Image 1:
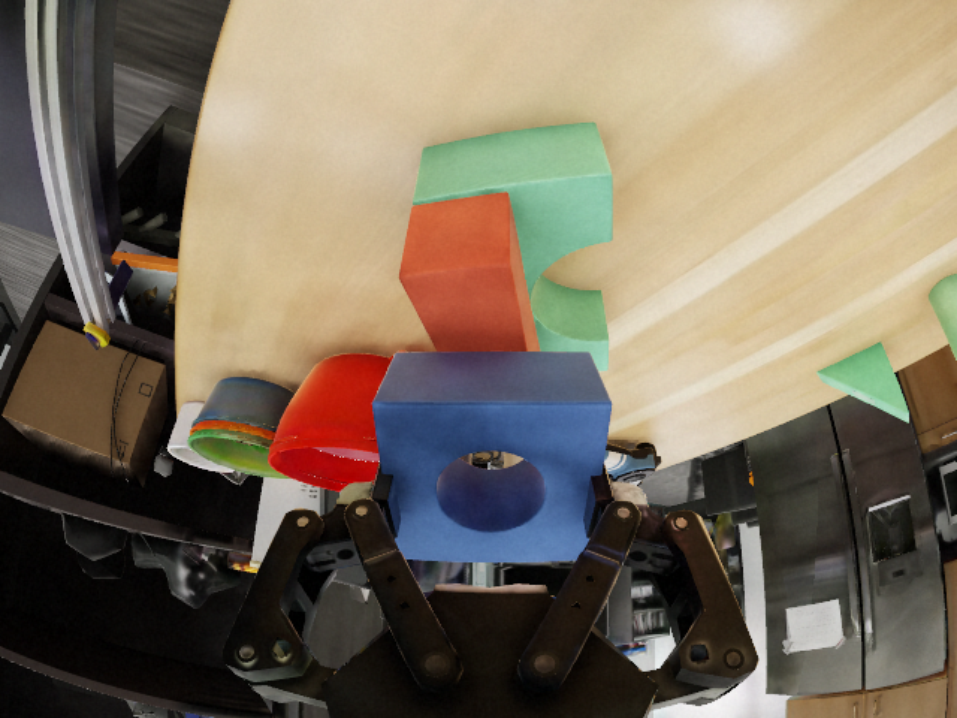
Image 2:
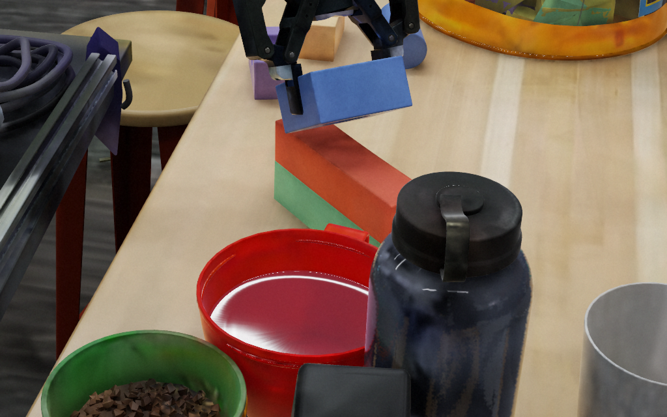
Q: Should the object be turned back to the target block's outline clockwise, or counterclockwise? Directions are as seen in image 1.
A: counterclockwise
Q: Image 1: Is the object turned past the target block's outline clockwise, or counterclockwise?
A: clockwise
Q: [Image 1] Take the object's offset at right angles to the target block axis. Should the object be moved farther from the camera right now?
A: Yes
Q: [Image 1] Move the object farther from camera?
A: Yes
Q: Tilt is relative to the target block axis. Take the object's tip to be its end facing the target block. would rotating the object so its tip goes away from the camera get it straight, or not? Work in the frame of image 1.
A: no
